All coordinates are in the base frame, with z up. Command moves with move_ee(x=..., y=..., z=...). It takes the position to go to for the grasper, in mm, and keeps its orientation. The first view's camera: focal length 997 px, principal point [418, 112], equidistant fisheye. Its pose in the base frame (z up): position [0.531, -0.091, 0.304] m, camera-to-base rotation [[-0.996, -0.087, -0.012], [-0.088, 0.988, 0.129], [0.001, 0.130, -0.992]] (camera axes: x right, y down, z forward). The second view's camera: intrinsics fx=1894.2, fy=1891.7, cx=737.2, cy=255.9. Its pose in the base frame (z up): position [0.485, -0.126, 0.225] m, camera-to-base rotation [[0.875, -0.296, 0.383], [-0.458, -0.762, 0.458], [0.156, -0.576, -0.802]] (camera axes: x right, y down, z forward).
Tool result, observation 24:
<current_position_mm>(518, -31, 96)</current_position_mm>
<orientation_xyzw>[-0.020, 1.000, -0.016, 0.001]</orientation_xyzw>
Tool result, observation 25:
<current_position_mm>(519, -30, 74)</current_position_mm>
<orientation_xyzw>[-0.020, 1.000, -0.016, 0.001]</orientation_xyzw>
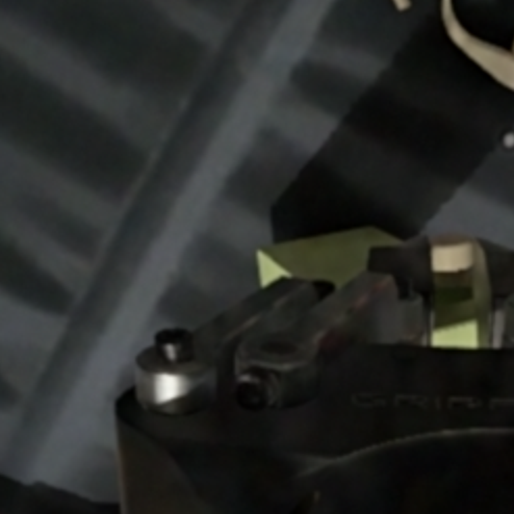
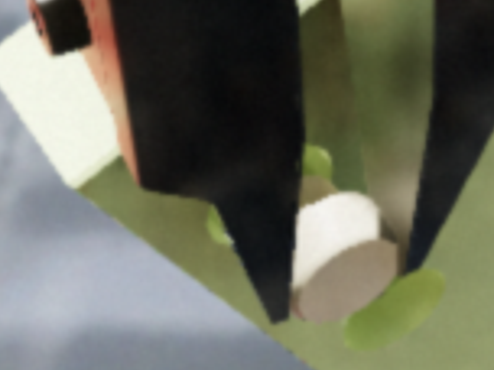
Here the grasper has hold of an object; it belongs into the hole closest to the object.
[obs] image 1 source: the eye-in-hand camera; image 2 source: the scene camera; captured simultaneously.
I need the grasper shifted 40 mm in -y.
move_ee(x=519, y=-70, z=74)
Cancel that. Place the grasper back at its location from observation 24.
move_ee(x=518, y=-31, z=96)
